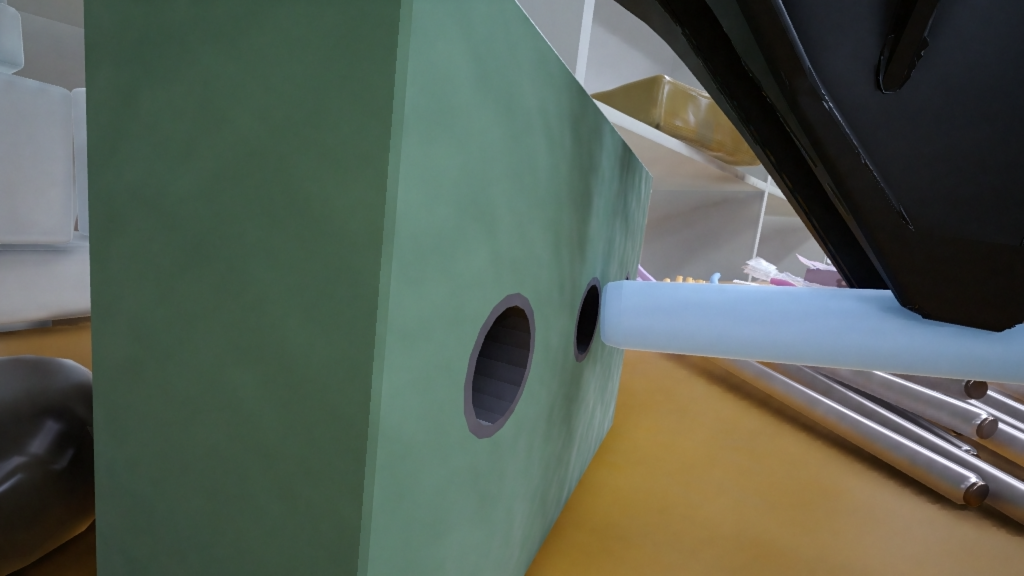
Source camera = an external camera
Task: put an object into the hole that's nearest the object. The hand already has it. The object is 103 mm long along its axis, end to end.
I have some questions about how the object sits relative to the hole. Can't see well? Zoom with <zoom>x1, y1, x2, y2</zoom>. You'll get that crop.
<zoom>430, 180, 810, 560</zoom>
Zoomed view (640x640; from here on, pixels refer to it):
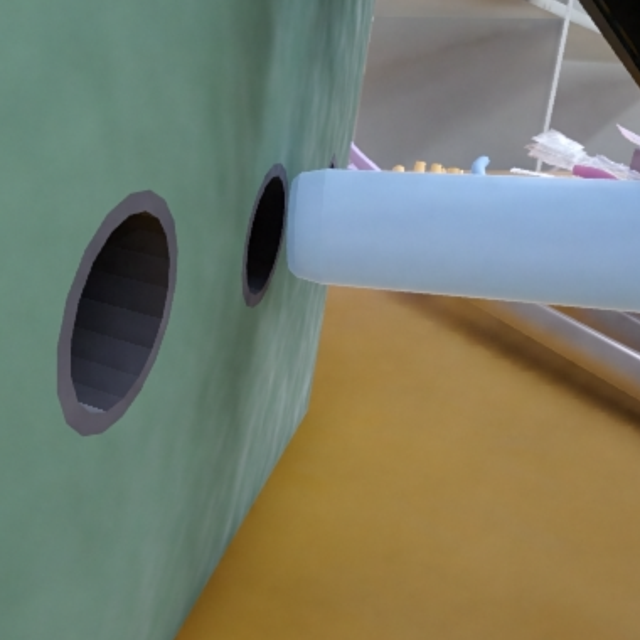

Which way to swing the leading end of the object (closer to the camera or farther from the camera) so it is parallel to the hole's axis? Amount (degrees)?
farther, 6.6 deg

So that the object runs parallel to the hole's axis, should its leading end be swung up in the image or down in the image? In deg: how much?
up, 7.8 deg

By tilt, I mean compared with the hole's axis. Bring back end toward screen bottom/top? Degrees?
Toward screen bottom, 7.8°

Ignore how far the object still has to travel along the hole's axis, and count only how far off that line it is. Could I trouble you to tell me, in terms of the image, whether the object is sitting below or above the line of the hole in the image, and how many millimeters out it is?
Above, 1.8 mm

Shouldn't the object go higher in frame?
No
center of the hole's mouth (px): (266, 235)
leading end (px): (291, 224)
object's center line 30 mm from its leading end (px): (595, 243)
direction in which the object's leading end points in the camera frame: [-0.95, -0.05, 0.30]
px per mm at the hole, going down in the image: 8.8
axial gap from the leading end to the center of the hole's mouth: 2.4 mm
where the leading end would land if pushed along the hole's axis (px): (271, 220)
